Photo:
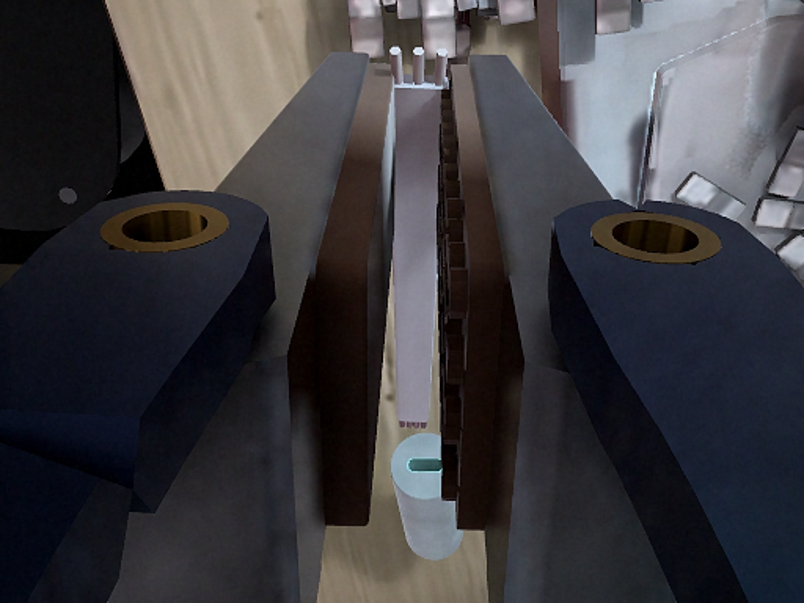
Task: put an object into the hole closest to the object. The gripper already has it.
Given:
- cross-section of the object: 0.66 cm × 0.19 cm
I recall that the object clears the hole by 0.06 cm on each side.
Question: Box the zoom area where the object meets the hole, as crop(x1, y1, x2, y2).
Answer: crop(340, 330, 510, 500)
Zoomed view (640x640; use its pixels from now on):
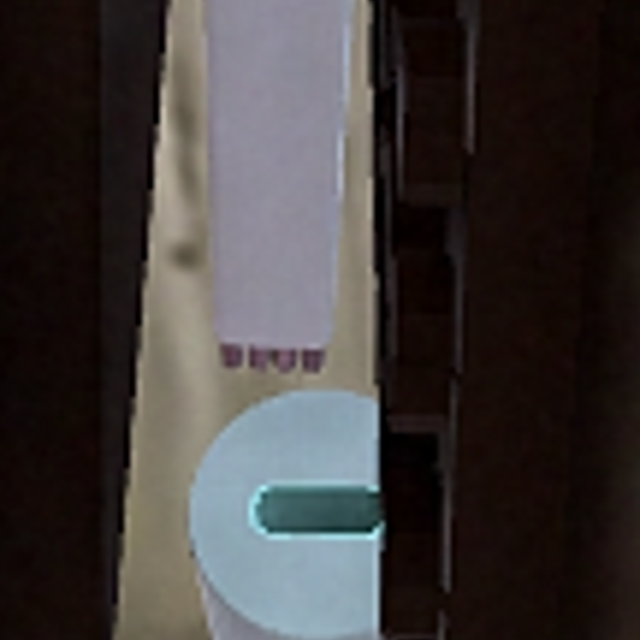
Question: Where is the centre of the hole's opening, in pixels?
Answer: (318, 510)
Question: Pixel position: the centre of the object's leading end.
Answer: (272, 361)
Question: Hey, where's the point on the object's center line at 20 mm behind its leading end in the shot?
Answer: (274, 226)
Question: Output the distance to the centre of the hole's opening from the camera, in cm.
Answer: 20.7 cm
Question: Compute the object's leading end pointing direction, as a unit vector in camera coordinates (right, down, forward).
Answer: [0.01, 0.47, 0.88]
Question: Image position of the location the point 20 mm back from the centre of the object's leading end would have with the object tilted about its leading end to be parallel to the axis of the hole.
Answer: (249, 208)
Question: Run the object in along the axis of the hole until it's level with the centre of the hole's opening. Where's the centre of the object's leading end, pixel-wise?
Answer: (289, 475)
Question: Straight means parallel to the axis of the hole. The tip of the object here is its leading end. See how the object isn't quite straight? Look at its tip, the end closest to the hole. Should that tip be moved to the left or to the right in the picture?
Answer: Right
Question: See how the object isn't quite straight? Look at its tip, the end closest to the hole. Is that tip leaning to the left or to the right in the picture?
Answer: Left
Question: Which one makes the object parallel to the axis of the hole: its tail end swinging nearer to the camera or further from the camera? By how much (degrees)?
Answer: further, 3 degrees
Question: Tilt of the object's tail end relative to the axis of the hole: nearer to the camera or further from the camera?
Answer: nearer
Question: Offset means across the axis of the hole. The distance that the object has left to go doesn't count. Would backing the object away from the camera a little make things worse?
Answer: Yes
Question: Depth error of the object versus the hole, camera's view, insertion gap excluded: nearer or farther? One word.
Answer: farther
